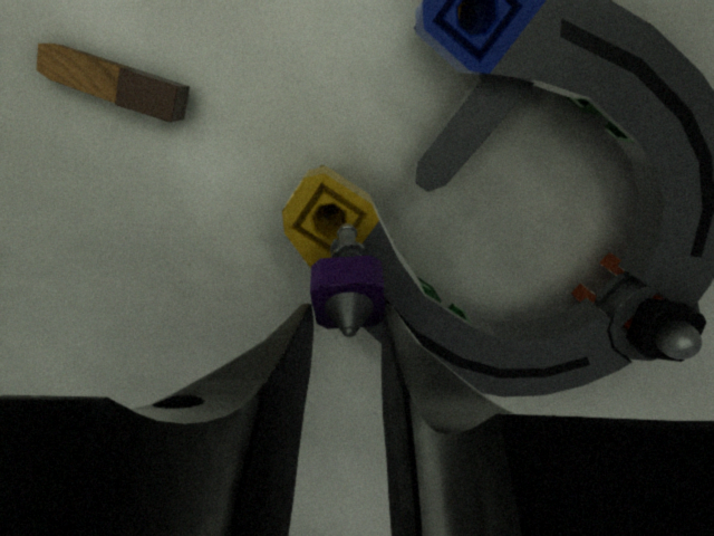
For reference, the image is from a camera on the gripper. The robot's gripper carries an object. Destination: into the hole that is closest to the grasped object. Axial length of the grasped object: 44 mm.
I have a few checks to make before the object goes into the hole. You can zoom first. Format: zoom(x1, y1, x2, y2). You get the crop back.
zoom(290, 180, 410, 300)
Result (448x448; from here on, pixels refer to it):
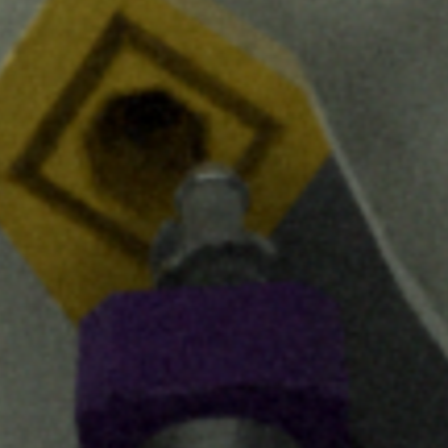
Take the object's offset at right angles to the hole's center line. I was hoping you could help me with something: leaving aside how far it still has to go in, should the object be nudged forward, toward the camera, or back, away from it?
back
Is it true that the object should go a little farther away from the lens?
Yes
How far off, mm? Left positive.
-6.3 mm
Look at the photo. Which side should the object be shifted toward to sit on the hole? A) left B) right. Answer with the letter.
A
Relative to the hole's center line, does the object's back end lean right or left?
right
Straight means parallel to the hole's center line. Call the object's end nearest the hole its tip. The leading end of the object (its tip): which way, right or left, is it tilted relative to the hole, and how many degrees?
Left, 2.5°
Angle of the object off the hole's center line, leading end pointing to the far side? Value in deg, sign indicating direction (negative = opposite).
-26.2
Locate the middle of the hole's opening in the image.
(147, 153)
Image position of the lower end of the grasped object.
(211, 180)
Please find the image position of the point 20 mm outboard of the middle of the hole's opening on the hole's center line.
(139, 214)
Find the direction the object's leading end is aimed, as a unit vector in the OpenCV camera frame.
[-0.03, -0.74, 0.67]
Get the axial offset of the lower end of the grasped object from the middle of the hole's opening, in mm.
11.5
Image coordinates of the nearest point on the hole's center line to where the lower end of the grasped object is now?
(143, 186)
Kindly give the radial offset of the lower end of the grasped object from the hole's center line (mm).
6.3
